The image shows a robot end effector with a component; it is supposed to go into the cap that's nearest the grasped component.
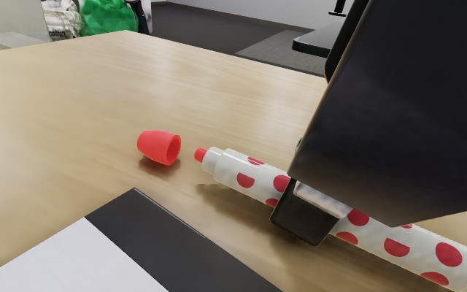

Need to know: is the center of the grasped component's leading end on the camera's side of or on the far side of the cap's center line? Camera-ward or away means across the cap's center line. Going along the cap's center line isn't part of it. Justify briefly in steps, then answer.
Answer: Leading end at (196, 152), cap at (173, 150)
Gap along the axis ≈ 15.7 mm
Pushed straight in, it lands at (169, 144)
Its miss has a component of 5.9 px towards the camera
Scale that way ≈ 0.84 px/mm
Offset = 5.9 / 0.84 = 7.0 mm
=> Camera's side
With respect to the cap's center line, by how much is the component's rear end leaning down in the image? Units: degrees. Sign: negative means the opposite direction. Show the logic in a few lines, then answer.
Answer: Leading end at (196, 152)
50 mm back along its center line: (290, 194)
If it were straight, that would be at (294, 184)
The difference has a component of 10.7 px down in the image
At about 2.22 px/mm, that's 10.7 / 2.22 = 4.8 mm
Its rear end leans asin(4.8 / 50) = 6° that way, so its leading end points up in the image
=> 6
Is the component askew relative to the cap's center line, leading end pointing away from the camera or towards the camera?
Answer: Away
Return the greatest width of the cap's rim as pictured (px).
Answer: 25 px
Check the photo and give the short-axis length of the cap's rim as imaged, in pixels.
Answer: 11 px
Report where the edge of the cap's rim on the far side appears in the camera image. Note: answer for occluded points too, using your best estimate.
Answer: (178, 151)
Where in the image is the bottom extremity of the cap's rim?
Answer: (169, 162)
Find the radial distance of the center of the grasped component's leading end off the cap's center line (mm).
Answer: 7.4 mm
